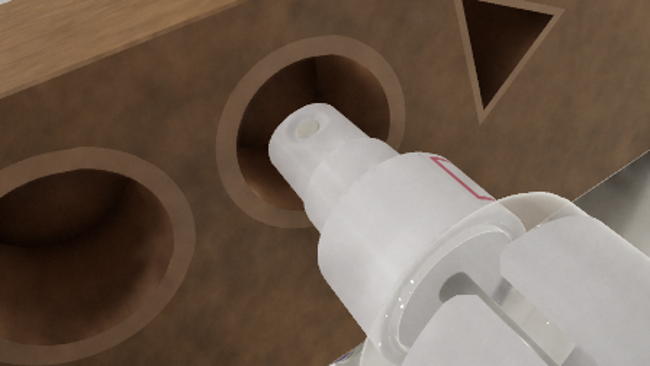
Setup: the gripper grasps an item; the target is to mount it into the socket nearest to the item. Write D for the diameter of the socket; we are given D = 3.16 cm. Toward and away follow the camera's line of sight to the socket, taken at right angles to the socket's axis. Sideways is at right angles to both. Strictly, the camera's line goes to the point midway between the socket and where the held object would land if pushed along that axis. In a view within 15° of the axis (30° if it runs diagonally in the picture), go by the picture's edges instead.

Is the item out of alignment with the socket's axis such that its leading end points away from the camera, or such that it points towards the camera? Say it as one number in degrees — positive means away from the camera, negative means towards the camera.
-11
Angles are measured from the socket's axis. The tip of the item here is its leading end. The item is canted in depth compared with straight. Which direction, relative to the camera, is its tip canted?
Toward the camera
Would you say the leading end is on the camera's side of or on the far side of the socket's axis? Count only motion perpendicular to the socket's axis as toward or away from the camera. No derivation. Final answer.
camera's side
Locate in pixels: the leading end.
(304, 136)
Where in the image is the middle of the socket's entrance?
(318, 134)
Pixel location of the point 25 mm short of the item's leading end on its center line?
(380, 213)
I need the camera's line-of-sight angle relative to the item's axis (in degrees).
43
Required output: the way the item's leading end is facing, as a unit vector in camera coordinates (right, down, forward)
[-0.61, -0.46, 0.64]
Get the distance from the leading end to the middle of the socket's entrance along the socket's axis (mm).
4.3
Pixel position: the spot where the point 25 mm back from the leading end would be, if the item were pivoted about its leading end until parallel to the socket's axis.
(371, 192)
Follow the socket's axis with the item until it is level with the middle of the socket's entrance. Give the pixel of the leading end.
(294, 128)
